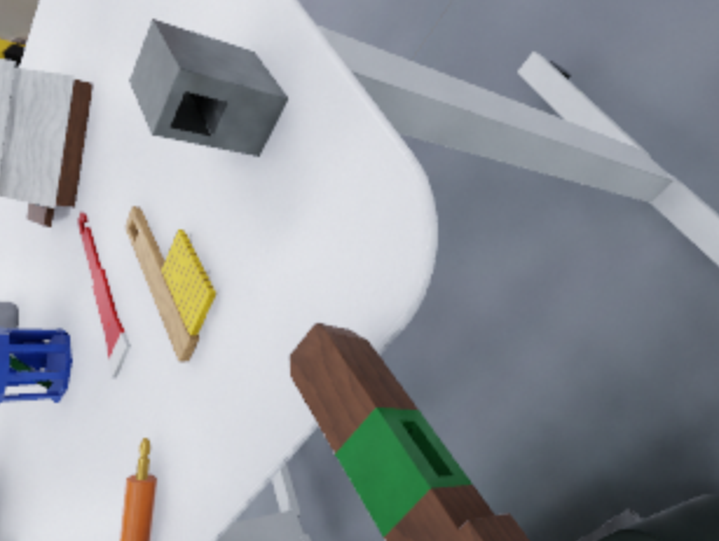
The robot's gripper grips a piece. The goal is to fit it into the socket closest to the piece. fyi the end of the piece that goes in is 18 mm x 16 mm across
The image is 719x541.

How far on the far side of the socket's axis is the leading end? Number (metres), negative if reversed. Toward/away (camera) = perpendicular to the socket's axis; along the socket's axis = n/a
-0.0002

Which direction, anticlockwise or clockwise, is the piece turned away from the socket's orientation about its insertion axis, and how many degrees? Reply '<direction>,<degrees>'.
clockwise,12

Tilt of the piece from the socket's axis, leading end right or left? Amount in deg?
left, 4°

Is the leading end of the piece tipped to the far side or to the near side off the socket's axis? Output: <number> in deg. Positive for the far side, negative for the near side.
2

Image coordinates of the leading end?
x=319, y=341

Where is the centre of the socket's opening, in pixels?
x=199, y=114

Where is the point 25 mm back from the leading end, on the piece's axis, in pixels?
x=367, y=415

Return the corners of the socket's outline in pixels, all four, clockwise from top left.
x=185, y=91, x=228, y=102, x=212, y=136, x=169, y=127

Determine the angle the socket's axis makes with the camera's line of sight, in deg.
36°

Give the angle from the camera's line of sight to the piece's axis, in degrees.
58°

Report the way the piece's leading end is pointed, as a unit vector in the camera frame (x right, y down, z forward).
[-0.48, -0.58, 0.66]

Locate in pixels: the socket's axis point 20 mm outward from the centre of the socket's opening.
x=214, y=143

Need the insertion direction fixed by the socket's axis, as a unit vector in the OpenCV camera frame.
[-0.42, -0.63, 0.65]

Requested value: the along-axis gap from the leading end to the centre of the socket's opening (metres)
0.1163 m

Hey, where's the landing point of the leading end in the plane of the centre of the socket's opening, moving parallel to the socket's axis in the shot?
x=198, y=114

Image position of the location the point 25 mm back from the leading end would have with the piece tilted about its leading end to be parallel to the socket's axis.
x=361, y=420
